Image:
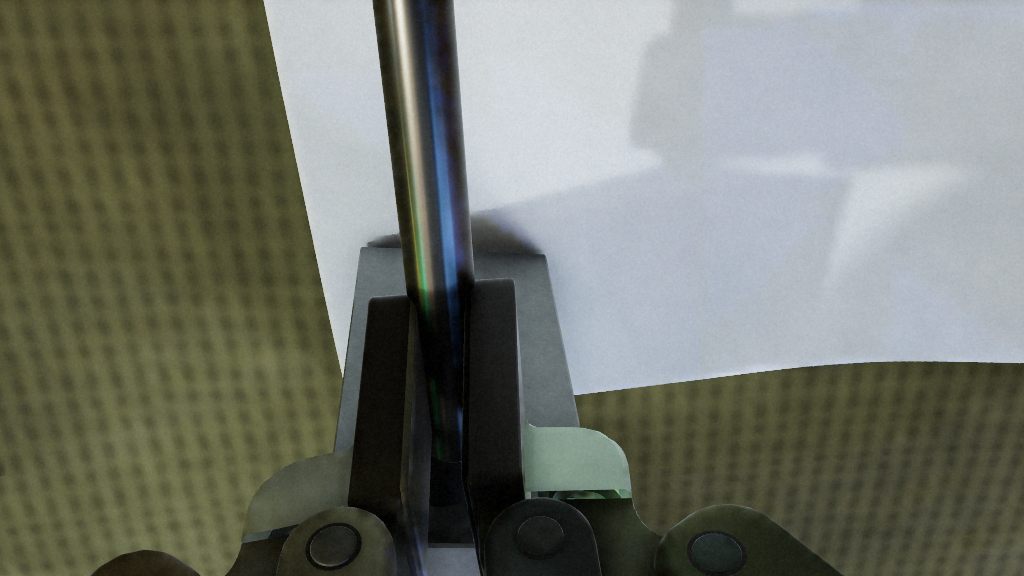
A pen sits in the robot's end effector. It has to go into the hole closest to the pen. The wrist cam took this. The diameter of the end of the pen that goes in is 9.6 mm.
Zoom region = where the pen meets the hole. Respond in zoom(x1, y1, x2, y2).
zoom(280, 220, 610, 550)
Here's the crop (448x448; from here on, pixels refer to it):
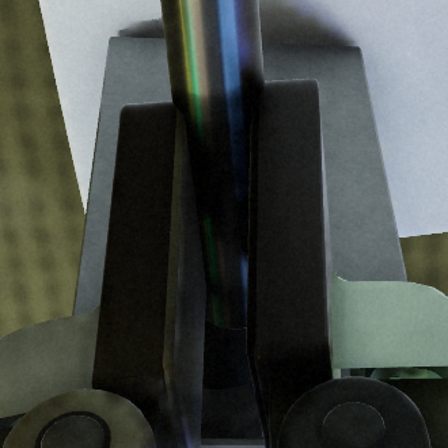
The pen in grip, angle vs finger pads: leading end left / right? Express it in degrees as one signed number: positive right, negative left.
0
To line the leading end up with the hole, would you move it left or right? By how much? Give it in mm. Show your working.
Leading end at (239, 306), hole at (216, 351)
Gap along the axis ≈ 2.7 mm
Pushed straight in, it lands at (237, 324)
Its miss has a component of 19.6 px right
Scale that way ≈ 8.88 px/mm
Offset = 19.6 / 8.88 = 2.2 mm
Answer: 2.2 mm left
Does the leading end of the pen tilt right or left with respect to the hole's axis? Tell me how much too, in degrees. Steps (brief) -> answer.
Leading end at (239, 306)
30 mm back along its center line: (217, 77)
If it were straight, that would be at (255, 78)
The difference has a component of 38.3 px left
At about 9.84 px/mm, that's 38.3 / 9.84 = 3.9 mm
Its back end leans asin(3.9 / 30) = 7° that way, so its leading end points right
Answer: 7 degrees right
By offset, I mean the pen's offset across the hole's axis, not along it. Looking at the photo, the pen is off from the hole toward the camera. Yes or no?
No
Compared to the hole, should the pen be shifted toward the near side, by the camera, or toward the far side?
Toward the near side, 4.7 mm.
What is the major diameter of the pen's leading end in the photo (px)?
84
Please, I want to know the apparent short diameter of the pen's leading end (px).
54
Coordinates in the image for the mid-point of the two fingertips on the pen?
(227, 164)
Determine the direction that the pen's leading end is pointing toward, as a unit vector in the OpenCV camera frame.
[0.05, 0.86, 0.51]
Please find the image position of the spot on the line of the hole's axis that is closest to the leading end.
(217, 332)
